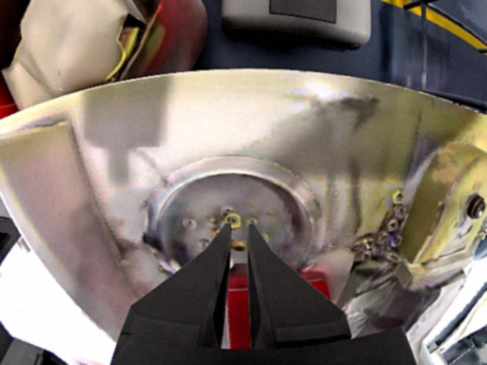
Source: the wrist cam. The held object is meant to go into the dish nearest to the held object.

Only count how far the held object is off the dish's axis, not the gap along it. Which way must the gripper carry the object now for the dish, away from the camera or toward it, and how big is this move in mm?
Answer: Away from the camera, 5 mm.
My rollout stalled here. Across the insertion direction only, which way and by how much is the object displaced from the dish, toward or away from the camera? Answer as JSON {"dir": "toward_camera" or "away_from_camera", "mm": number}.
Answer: {"dir": "toward_camera", "mm": 5}
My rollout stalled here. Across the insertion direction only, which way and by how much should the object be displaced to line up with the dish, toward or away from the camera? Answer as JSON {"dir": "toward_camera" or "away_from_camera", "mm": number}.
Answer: {"dir": "away_from_camera", "mm": 5}
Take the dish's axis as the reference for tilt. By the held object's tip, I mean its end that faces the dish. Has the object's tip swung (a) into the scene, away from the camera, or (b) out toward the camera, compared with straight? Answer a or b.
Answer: b
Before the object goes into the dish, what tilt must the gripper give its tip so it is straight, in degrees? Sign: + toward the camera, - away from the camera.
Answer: -29°
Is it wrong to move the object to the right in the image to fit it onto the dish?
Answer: Yes
